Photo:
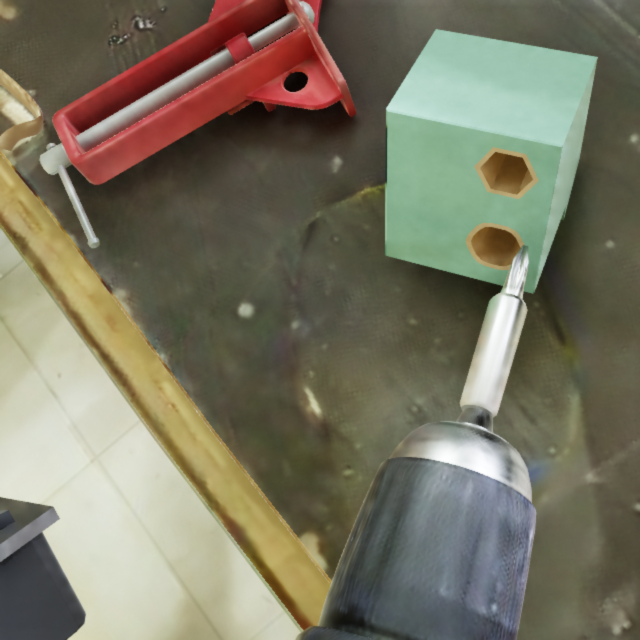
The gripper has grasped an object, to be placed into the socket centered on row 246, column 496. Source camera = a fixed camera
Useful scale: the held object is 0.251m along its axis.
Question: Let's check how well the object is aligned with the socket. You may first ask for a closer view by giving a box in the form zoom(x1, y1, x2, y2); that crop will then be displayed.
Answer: zoom(420, 160, 630, 370)
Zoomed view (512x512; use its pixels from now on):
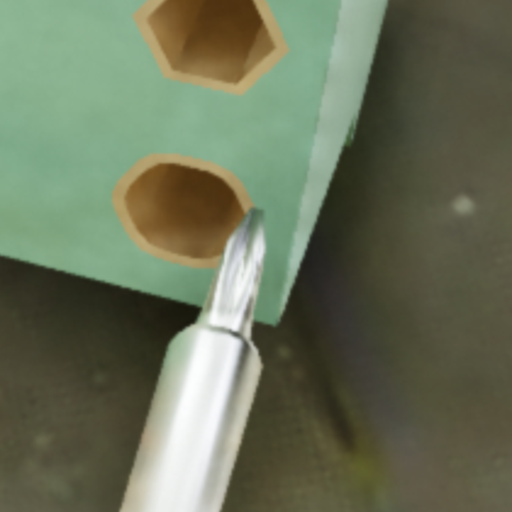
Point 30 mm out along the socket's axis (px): [106, 399]
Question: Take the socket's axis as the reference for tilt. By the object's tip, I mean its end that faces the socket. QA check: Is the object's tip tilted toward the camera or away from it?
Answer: The tip is tilted 13° toward the camera.
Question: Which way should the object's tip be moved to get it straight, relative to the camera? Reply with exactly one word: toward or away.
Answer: away
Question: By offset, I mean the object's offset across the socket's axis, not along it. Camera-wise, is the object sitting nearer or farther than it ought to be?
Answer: nearer
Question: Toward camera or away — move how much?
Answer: 6.8 mm away from the camera.
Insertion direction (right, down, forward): [0.39, -0.70, 0.59]
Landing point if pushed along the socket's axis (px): [263, 193]
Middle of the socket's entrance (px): [185, 211]
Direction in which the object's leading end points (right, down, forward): [0.33, -0.85, 0.42]
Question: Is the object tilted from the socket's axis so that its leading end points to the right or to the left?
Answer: Left
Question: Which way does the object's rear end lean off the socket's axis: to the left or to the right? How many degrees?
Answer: 5° right
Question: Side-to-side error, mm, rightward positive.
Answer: 7.2 mm
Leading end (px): [258, 208]
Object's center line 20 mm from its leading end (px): [214, 363]
